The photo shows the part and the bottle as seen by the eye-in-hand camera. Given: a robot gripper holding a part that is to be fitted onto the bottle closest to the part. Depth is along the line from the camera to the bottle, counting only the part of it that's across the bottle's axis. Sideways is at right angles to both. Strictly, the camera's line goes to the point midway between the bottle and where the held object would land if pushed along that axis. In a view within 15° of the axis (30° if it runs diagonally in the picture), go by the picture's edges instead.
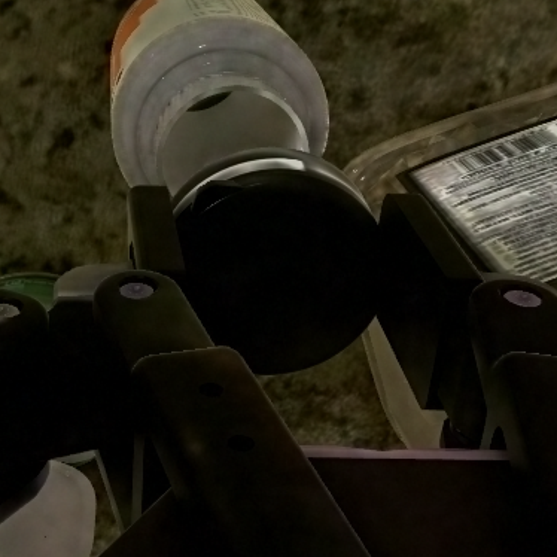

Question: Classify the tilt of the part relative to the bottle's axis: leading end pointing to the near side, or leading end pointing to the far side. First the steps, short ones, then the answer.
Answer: Leading end at (263, 246)
10 mm back along its center line: (270, 272)
If it were straight, that would be at (272, 268)
The difference has a component of 3.2 px to the far side
At about 5.09 px/mm, that's 3.2 / 5.09 = 0.6 mm
Its rear end leans asin(0.6 / 10) = 3° that way, so its leading end points to the near side
=> near side
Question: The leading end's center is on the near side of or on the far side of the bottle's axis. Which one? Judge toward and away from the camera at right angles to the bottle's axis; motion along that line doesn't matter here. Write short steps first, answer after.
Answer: Leading end at (263, 246), bottle at (232, 160)
Gap along the axis ≈ 25.1 mm
Pushed straight on, it lands at (245, 200)
Its miss has a component of 41.4 px to the far side
Scale that way ≈ 4.48 px/mm
Offset = 41.4 / 4.48 = 9.2 mm
=> far side
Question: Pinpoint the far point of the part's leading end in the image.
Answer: (296, 330)
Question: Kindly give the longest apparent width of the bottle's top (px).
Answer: 155
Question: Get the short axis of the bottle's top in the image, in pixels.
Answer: 143
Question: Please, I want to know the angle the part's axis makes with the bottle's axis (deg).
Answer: 5
